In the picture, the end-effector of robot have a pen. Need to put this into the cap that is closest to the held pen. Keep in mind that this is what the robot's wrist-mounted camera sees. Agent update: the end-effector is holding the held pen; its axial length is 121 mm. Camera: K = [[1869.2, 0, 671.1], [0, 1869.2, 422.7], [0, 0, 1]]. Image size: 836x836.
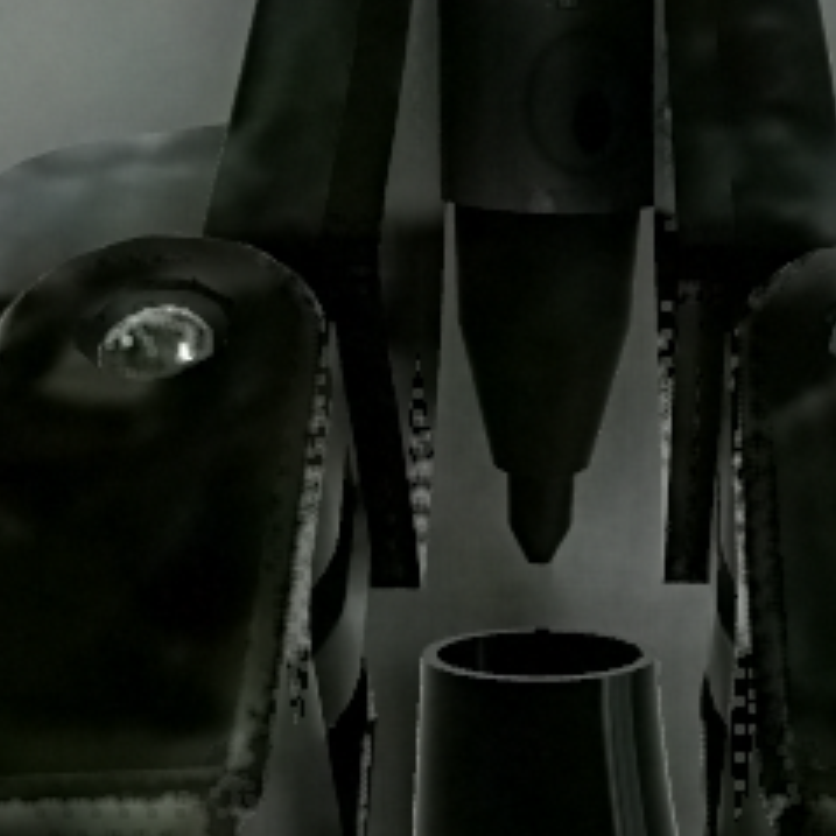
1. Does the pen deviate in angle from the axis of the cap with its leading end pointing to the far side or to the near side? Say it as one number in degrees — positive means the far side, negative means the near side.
12.8
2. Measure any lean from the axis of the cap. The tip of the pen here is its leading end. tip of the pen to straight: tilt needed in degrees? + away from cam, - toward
-12.8°
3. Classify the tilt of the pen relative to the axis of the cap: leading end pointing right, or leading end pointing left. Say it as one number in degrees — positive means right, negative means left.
-0.9
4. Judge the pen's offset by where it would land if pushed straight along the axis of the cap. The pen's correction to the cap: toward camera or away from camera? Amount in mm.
Away from camera, 7.5 mm.
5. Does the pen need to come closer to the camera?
No.
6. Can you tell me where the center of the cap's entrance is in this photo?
(540, 653)
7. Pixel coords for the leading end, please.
(539, 564)
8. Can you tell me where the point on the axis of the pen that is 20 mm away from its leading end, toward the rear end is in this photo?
(546, 249)
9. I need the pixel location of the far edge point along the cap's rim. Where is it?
(540, 631)
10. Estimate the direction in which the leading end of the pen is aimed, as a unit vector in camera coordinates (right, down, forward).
[-0.04, 0.95, 0.31]
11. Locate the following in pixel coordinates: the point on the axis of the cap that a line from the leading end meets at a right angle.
(540, 544)
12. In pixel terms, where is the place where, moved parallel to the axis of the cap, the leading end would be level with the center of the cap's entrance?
(538, 679)
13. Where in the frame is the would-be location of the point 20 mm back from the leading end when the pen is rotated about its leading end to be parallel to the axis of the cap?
(541, 240)
